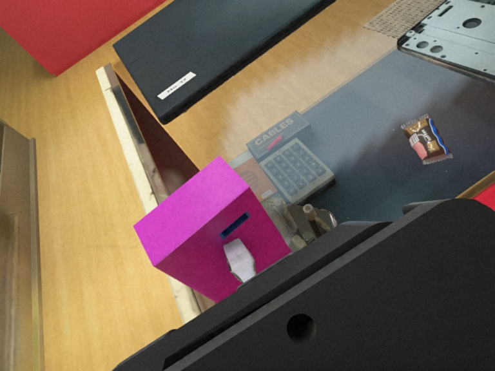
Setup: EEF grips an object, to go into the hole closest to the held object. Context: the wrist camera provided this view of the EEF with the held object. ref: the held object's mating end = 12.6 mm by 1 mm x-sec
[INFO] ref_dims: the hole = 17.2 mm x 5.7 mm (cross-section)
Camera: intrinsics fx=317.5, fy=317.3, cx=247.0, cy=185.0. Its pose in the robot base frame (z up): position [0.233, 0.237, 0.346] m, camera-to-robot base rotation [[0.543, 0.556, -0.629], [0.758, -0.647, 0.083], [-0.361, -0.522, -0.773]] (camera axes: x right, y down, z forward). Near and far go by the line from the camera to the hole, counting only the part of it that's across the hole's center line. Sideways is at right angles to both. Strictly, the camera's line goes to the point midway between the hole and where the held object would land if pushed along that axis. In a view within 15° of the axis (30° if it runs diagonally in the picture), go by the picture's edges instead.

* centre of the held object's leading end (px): [230, 241]
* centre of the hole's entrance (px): [235, 225]
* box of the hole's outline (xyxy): [220, 212, 248, 237]
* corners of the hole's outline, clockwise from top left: [220, 233], [245, 212], [248, 217], [225, 237]
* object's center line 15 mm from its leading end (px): [241, 262]
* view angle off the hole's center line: 55°
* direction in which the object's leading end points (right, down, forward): [-0.41, -0.62, 0.67]
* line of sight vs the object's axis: 55°
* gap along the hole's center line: 1.8 mm
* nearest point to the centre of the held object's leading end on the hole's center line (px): [236, 227]
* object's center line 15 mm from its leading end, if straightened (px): [244, 259]
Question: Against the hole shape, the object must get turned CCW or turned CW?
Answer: CCW
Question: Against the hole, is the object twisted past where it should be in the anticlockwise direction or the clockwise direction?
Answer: clockwise
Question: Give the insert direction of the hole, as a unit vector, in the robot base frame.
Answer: [-1.00, 0.00, 0.00]
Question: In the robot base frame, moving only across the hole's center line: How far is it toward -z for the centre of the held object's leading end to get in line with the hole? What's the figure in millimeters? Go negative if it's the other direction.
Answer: -6.3
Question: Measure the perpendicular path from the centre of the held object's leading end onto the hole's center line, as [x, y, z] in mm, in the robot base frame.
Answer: [0.0, 7.7, 6.3]
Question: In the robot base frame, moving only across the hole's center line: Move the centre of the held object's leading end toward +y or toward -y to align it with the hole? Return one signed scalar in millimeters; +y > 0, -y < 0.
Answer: +7.7
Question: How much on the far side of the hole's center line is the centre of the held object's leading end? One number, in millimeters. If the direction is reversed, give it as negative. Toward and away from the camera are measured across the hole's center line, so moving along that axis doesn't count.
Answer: +6.7
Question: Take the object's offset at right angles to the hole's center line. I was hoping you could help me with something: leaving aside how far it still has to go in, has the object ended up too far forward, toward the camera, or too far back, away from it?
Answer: back
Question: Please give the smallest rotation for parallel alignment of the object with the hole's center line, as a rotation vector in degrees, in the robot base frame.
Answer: [0, 2, 8]
